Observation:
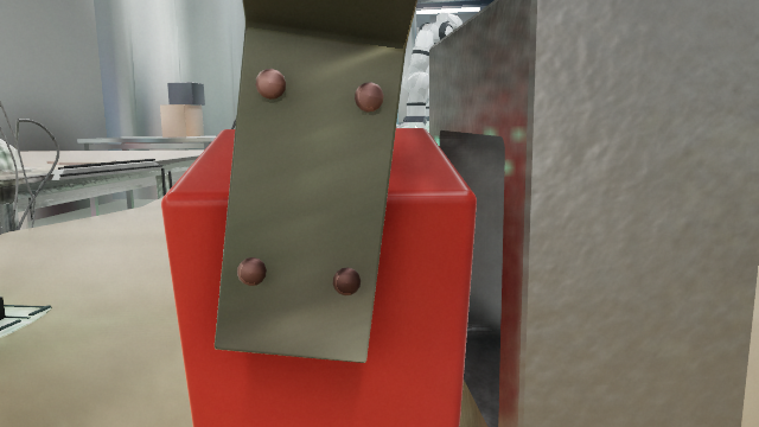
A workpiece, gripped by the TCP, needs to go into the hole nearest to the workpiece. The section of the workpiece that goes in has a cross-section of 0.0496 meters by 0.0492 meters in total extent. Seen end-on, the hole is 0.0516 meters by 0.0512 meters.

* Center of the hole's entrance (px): (463, 258)
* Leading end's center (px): (443, 263)
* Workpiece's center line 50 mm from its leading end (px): (207, 270)
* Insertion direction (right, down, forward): [1.00, -0.03, 0.08]
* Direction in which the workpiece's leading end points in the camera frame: [1.00, -0.02, 0.08]
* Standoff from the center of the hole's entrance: 2.9 mm
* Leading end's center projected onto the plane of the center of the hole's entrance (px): (456, 262)
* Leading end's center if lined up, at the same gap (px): (449, 259)
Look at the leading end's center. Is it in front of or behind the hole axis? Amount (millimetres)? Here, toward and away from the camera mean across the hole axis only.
Behind, 6.4 mm
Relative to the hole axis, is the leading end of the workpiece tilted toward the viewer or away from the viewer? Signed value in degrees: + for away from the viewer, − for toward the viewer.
0
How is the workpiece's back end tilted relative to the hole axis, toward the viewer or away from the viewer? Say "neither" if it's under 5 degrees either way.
neither
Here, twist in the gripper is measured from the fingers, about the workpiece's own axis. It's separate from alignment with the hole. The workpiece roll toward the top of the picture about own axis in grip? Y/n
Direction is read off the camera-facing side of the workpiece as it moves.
No
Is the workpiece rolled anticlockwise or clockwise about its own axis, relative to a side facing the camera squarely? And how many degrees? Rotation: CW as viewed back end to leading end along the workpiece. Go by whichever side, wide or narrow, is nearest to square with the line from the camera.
Clockwise, 27 degrees
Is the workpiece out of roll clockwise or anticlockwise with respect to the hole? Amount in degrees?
Clockwise, 11 degrees
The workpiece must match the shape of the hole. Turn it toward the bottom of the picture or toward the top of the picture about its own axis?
Up
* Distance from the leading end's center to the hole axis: 6.5 mm
